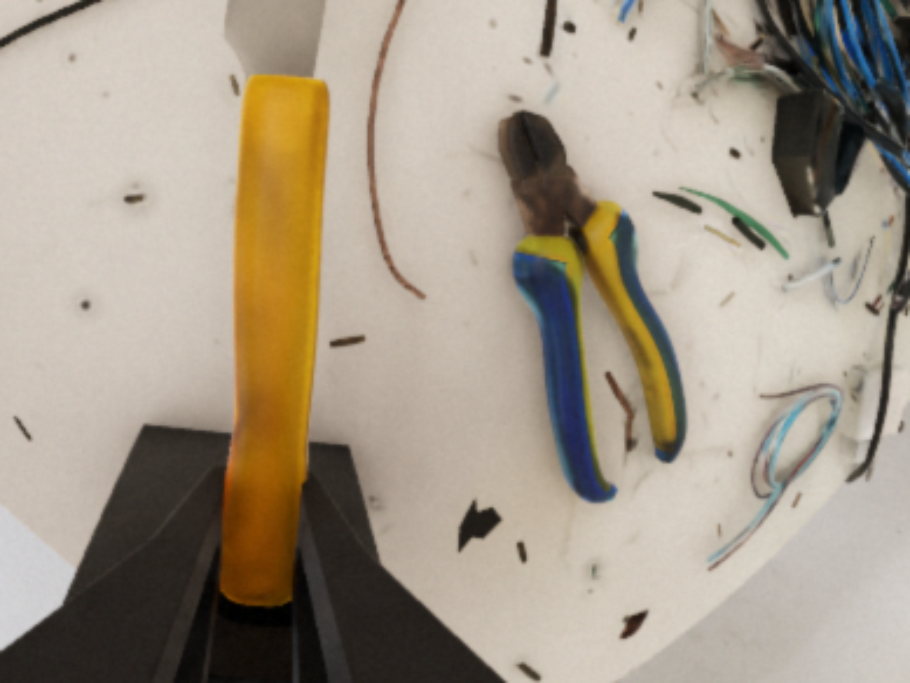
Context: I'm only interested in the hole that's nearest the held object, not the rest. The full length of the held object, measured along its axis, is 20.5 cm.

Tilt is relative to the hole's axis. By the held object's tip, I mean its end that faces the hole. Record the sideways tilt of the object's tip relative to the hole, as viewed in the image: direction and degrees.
Right, 3°
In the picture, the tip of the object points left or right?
right
